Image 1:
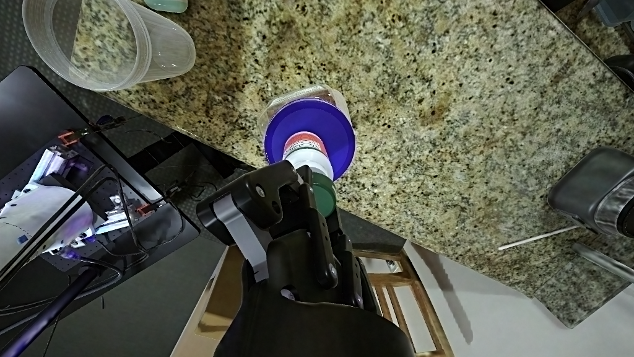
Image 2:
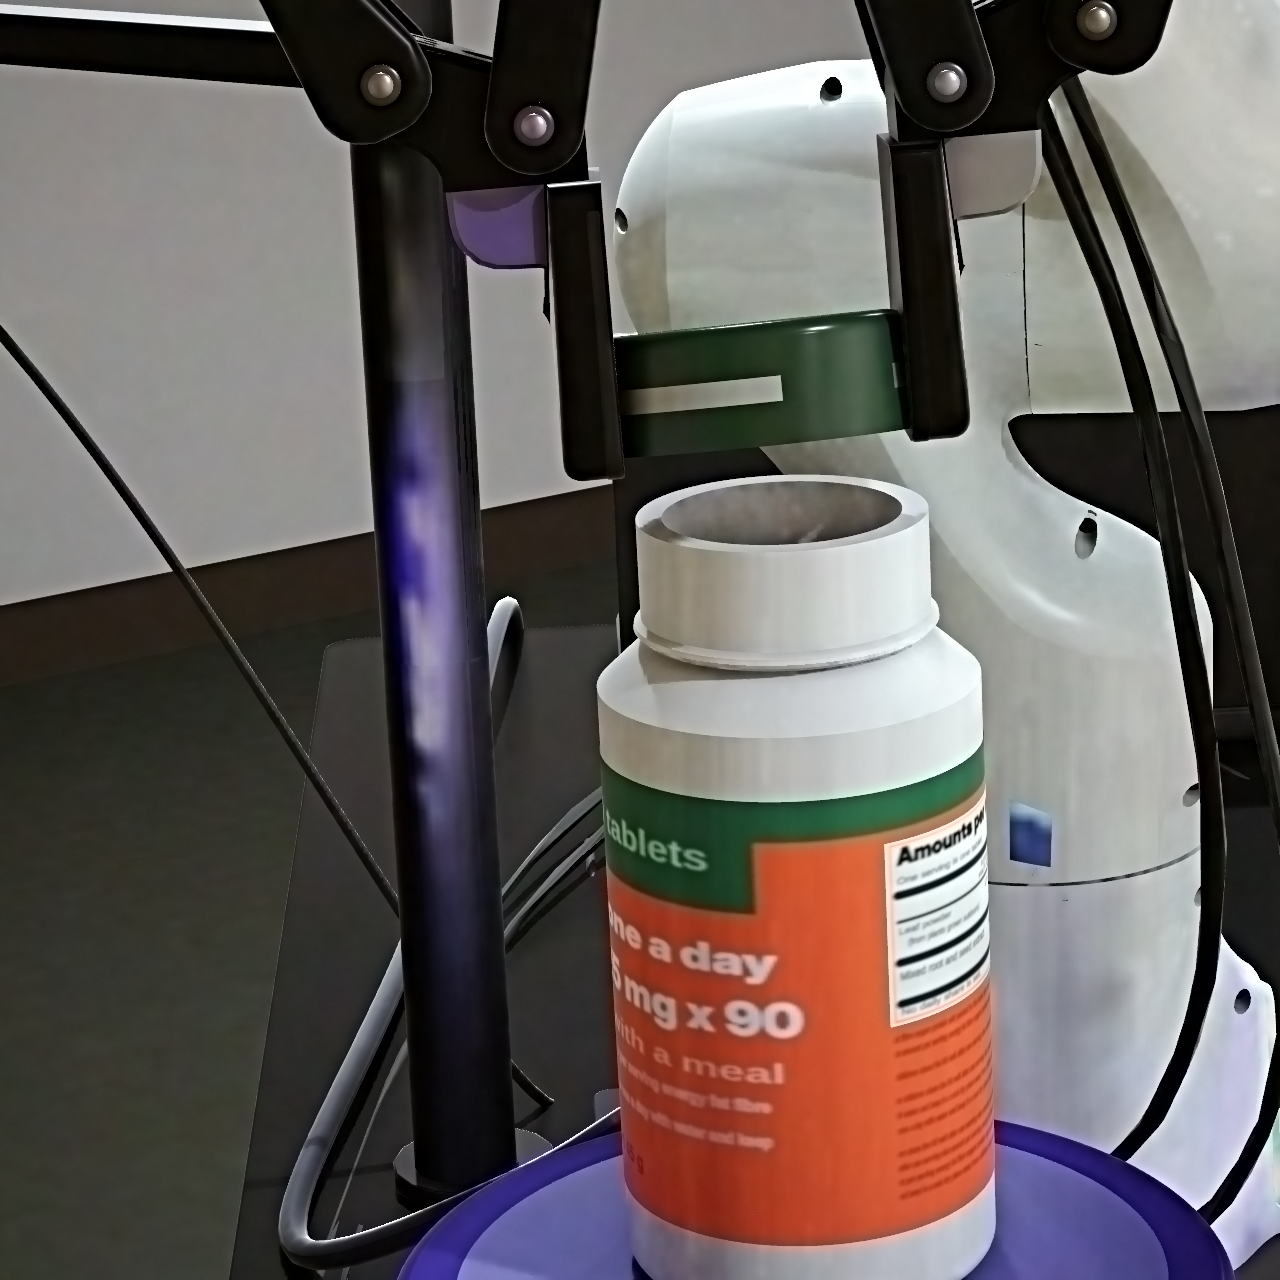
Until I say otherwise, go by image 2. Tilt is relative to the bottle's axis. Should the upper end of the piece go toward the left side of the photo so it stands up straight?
No
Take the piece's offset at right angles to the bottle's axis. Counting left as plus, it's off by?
2 mm
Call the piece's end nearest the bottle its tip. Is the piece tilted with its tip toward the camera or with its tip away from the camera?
It's tilted 13° with its tip toward the camera.
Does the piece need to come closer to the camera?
No.
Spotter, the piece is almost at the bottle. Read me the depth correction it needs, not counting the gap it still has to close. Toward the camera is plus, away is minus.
-3 mm
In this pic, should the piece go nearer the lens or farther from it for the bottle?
Farther
